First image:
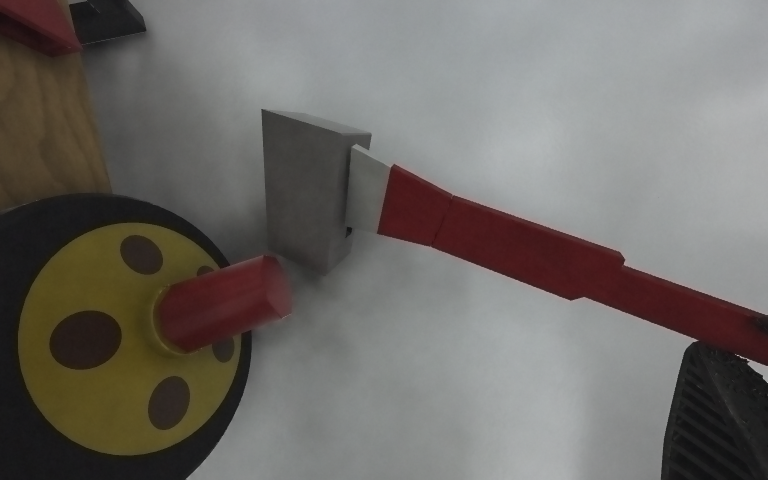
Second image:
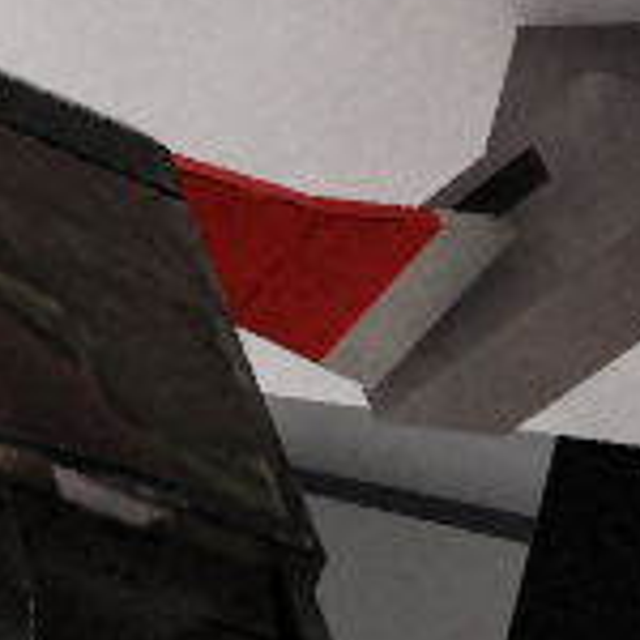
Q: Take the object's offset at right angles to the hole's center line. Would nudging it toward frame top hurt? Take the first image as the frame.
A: Yes

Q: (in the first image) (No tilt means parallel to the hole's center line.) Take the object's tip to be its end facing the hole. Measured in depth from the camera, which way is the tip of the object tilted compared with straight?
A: Toward the camera

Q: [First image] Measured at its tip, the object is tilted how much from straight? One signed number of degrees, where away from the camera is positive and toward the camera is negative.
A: -4°

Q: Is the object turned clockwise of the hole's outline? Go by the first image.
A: No.

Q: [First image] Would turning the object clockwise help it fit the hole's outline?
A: Yes.

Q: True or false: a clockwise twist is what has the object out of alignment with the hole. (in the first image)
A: False

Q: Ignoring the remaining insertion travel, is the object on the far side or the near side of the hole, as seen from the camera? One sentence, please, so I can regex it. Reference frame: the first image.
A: It is on the near side.

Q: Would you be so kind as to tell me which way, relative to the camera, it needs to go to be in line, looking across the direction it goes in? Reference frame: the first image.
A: Away from the camera
